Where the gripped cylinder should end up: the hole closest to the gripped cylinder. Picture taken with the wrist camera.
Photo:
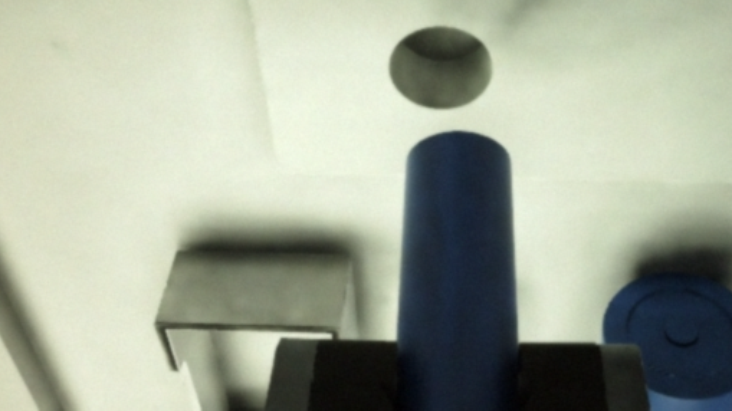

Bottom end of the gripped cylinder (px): [458, 163]
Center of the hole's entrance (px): [440, 69]
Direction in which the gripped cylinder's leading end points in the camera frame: [0.02, -0.76, 0.64]
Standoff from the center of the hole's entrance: 20 mm
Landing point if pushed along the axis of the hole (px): [460, 80]

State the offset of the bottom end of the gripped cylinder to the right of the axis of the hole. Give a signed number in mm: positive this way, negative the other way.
+3

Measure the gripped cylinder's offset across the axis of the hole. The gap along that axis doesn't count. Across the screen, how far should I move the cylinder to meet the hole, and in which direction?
3 mm to the left

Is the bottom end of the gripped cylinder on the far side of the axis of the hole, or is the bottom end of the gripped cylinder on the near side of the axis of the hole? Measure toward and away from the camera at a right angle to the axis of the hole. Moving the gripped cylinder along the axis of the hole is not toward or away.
Far side

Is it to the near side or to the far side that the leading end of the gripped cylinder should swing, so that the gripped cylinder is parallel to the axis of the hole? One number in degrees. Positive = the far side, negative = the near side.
+7
